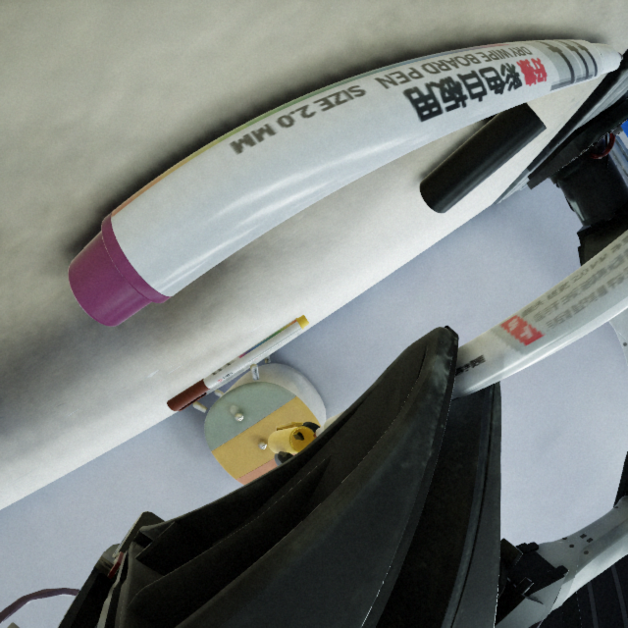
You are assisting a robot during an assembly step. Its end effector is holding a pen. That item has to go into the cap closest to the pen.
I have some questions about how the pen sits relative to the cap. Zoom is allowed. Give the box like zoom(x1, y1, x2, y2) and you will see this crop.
zoom(260, 380, 360, 480)
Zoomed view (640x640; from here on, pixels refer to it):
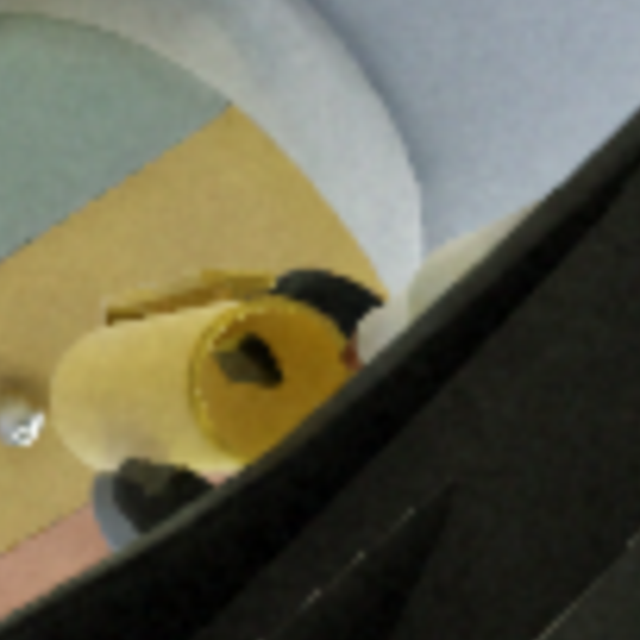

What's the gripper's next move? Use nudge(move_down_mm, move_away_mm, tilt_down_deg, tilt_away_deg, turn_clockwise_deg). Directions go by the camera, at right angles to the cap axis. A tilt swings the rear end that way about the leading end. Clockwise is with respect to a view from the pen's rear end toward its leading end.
nudge(0.9, -2.6, 6, -12, 0)

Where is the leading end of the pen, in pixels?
(348, 359)

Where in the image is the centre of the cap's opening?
(274, 383)

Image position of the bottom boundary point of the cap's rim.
(285, 458)

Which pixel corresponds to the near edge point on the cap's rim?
(199, 393)

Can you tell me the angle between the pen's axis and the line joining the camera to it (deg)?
32

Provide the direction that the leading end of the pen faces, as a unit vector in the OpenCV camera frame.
[-0.49, 0.49, 0.72]

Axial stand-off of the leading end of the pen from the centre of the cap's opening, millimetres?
7 mm

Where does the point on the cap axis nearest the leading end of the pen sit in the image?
(307, 379)
